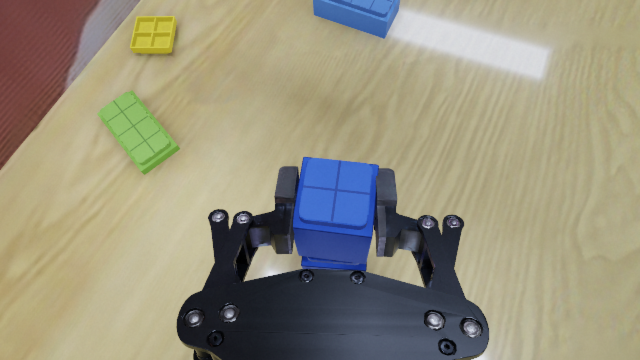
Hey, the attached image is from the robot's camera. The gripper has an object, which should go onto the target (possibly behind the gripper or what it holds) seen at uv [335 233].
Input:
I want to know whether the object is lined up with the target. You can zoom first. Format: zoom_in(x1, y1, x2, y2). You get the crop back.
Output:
zoom_in(300, 170, 420, 290)
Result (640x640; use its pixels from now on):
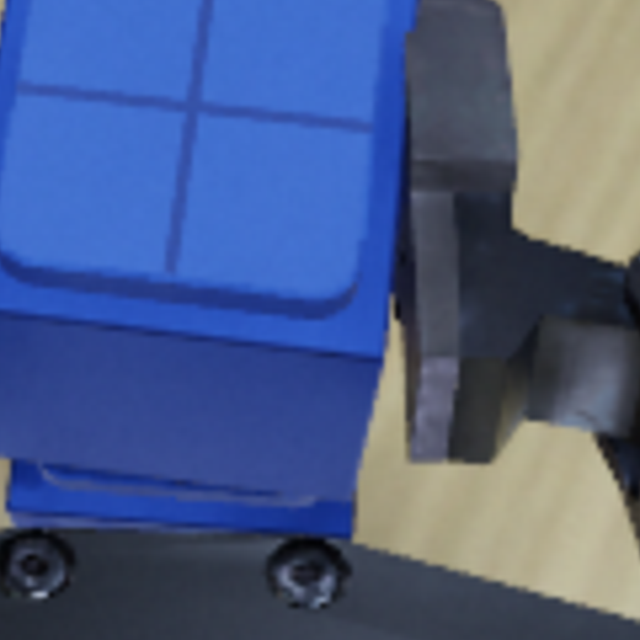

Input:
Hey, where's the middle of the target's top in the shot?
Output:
(191, 340)

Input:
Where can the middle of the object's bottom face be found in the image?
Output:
(192, 307)

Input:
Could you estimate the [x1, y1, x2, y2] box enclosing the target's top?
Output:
[27, 188, 348, 502]

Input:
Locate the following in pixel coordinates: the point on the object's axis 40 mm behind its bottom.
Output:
(192, 124)

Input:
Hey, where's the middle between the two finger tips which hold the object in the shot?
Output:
(191, 93)

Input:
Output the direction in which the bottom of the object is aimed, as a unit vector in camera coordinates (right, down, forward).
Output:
[0.03, 0.43, 0.90]

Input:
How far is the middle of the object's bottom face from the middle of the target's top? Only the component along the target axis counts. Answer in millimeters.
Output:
Hard to tell when looking along the axis: roughly 0 to 7 mm. A look from the side would settle it.

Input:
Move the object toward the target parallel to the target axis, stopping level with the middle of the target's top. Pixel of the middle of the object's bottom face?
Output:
(192, 316)

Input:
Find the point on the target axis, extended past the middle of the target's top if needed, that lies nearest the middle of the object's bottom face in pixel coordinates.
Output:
(191, 332)

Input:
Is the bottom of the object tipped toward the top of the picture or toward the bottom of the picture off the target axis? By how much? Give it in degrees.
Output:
down, 4 deg

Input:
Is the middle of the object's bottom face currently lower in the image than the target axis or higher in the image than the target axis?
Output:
higher

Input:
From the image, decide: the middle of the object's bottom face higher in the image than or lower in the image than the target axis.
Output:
higher

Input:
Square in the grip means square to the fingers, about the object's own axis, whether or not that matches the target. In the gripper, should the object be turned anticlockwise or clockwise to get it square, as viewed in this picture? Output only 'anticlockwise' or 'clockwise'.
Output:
anticlockwise

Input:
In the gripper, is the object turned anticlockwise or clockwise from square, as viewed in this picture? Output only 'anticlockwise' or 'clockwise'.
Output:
clockwise

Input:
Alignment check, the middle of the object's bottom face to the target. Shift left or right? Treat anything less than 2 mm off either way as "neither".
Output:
neither

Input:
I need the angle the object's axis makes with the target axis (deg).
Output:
4 deg
